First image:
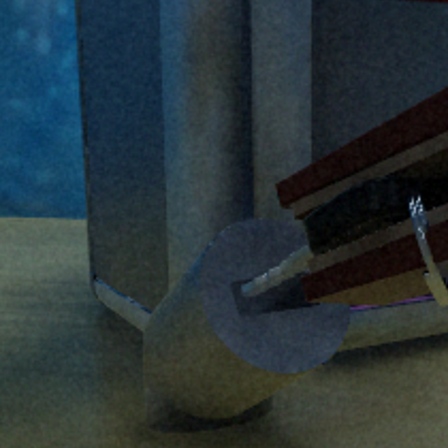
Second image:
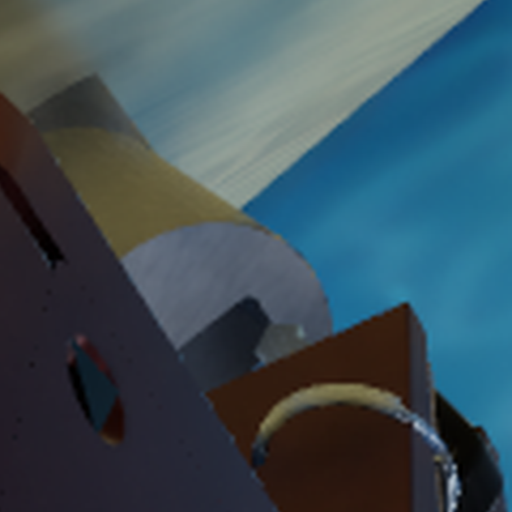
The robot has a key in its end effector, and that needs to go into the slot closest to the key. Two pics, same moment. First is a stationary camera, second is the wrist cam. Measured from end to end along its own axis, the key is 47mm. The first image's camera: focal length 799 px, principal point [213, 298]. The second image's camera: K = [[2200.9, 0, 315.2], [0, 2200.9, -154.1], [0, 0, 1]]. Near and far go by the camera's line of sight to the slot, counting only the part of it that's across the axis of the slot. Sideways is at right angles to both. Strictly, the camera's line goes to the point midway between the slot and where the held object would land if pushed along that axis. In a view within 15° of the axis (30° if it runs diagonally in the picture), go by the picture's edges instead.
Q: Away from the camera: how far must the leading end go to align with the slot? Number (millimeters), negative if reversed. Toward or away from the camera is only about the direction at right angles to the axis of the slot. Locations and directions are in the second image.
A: -2
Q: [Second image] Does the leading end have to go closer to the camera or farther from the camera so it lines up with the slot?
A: Closer
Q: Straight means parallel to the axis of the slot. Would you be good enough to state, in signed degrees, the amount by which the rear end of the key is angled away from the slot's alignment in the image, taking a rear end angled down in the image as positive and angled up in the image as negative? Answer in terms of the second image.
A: +10°
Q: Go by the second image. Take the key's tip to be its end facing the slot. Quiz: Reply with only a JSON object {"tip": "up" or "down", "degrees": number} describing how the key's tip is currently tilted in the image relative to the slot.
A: {"tip": "up", "degrees": 10}
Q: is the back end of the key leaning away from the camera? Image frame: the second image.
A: no
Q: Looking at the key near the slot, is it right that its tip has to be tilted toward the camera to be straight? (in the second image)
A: Yes
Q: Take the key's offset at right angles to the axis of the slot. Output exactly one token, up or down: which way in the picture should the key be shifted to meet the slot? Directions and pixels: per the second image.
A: down
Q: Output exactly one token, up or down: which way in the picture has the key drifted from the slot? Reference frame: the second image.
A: up
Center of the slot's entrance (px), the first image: [277, 293]
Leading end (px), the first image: [243, 293]
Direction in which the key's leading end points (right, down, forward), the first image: [-0.53, 0.30, 0.79]
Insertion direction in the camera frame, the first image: [-0.34, 0.34, 0.87]
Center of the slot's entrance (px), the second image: [198, 371]
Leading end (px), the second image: [272, 330]
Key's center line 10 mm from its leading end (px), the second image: [297, 372]
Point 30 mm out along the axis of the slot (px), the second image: [337, 491]
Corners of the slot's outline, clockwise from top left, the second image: [109, 402], [252, 291], [283, 342], [143, 453]
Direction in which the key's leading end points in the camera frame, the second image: [-0.25, -0.19, 0.95]
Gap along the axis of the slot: 3 mm
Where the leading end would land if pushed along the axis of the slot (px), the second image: [261, 322]
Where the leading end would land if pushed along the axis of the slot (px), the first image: [238, 298]
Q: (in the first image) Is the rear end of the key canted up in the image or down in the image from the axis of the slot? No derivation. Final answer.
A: Down
